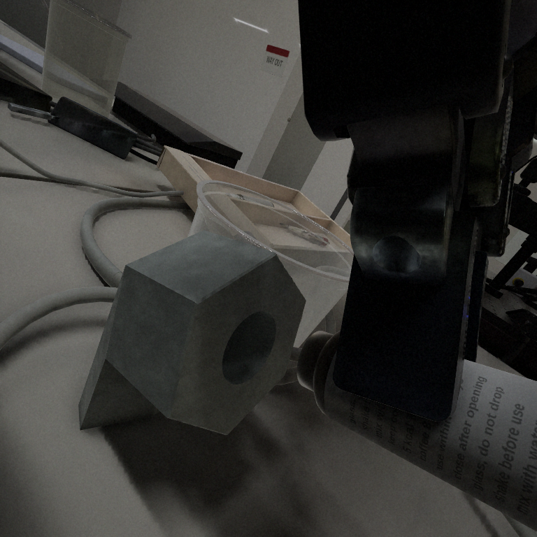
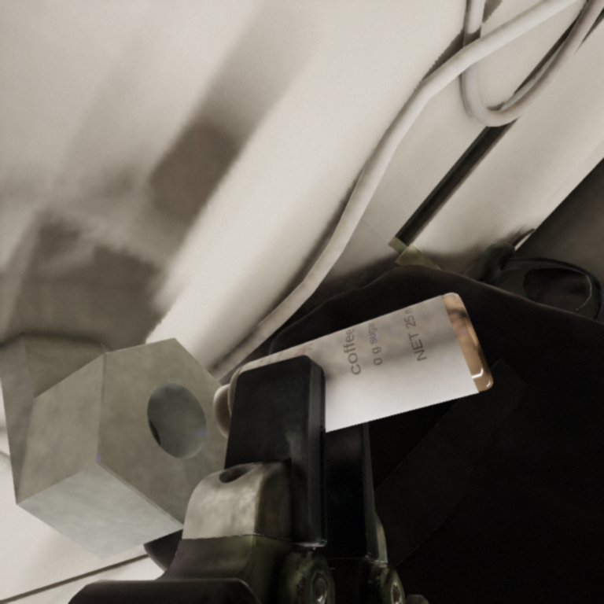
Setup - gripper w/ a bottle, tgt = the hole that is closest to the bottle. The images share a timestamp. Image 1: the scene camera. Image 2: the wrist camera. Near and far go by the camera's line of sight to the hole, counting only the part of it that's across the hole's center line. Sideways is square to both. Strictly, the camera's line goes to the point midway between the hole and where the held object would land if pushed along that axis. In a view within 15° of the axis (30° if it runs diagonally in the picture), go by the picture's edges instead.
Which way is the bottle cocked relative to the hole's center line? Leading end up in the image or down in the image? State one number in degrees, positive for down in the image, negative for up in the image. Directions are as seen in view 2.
-8

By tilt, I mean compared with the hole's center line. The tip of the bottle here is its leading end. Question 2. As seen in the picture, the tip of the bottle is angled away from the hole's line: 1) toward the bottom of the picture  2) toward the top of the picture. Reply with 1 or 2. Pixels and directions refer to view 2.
2

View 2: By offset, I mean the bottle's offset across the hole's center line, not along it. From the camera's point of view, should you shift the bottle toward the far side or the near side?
The far side

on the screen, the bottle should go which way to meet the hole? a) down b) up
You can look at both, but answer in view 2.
b

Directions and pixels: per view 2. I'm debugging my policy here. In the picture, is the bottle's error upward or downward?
Downward

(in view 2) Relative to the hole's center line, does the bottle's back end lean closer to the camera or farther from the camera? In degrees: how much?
Farther, 1 deg
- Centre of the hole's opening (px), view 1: (251, 347)
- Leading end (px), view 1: (314, 358)
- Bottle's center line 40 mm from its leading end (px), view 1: (484, 430)
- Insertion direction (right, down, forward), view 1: [-0.76, -0.27, 0.59]
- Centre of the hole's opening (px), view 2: (179, 419)
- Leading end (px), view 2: (230, 412)
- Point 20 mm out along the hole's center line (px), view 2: (226, 395)
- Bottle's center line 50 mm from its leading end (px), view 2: (394, 362)
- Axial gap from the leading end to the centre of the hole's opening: 21.3 mm
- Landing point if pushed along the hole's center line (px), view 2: (178, 438)
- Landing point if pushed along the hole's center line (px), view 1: (257, 329)
